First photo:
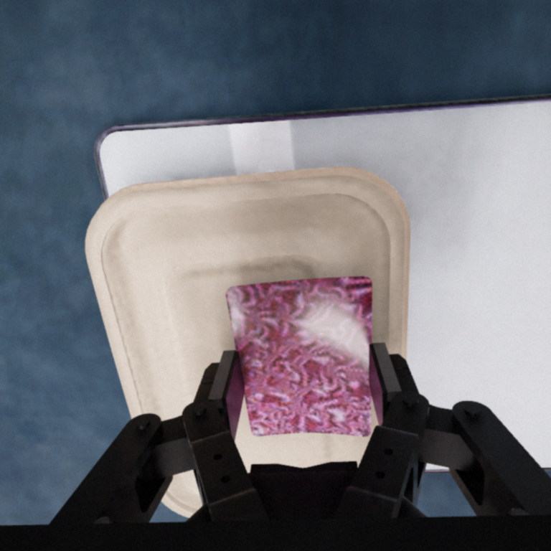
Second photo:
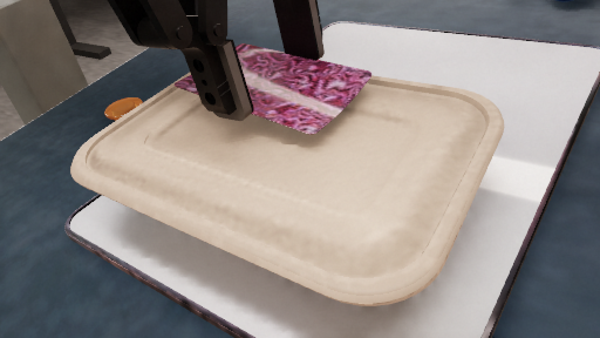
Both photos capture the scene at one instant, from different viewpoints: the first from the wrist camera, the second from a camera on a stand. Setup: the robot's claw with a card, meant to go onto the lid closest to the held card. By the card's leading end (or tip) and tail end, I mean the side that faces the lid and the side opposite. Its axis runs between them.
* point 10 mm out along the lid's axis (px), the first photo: (255, 398)
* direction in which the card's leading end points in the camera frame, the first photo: [0.03, -0.52, 0.85]
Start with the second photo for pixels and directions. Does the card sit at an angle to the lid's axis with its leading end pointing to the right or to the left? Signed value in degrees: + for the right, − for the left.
-5
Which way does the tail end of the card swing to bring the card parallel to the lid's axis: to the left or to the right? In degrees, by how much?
left, 5°
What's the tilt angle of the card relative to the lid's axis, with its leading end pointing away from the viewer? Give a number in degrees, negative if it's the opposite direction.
3
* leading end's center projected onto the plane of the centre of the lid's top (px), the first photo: (308, 349)
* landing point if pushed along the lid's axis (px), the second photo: (278, 102)
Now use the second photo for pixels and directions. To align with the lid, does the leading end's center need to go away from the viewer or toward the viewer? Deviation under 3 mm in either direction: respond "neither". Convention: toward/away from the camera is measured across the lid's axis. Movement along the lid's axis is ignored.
toward
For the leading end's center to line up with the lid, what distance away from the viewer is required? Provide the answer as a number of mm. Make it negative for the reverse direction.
-31.2
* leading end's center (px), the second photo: (274, 83)
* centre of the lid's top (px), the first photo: (257, 384)
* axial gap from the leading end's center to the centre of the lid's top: 11.0 mm
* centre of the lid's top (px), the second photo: (277, 135)
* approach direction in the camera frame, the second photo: [0.16, 0.78, 0.60]
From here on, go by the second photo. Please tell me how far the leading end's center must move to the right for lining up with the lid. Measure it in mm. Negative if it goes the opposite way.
-3.9
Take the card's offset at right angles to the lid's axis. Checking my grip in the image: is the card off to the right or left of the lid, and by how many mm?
Right, 3.9 mm
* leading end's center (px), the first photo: (308, 364)
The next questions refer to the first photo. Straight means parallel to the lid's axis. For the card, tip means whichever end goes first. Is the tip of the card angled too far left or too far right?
Too far left
